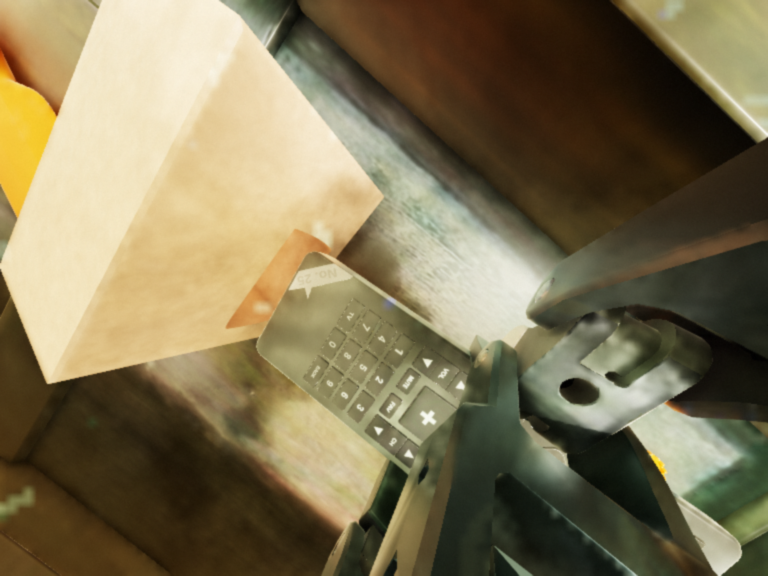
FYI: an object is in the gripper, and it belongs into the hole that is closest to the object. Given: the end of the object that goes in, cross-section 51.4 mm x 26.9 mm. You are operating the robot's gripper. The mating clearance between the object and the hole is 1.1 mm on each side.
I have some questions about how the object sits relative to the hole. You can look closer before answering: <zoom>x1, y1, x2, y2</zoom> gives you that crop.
<zoom>90, 70, 520, 500</zoom>
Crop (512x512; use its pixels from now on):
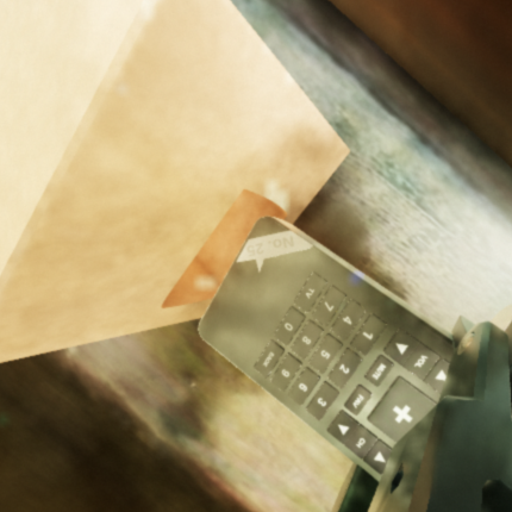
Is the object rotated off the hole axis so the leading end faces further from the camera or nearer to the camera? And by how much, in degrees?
nearer, 1 degree
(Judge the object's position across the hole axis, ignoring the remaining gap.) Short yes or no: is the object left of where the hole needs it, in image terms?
No
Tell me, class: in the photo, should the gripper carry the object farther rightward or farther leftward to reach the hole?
It should carry it farther leftward.
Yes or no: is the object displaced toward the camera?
No
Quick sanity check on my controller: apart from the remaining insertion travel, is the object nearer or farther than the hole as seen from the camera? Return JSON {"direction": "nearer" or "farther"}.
{"direction": "farther"}
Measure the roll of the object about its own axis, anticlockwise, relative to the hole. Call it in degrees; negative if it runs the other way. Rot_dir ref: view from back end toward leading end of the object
-1
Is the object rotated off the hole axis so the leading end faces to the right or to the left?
left
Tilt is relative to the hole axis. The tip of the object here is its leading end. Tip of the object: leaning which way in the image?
Left
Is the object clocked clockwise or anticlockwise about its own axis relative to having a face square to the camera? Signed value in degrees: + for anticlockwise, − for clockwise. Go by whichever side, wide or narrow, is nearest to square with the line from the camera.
24
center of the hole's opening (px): x=230, y=254
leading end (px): x=247, y=270
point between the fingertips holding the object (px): x=433, y=400
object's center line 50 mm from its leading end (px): x=351, y=348
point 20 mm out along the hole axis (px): x=262, y=291
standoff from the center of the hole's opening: 7 mm
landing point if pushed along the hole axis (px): x=236, y=258
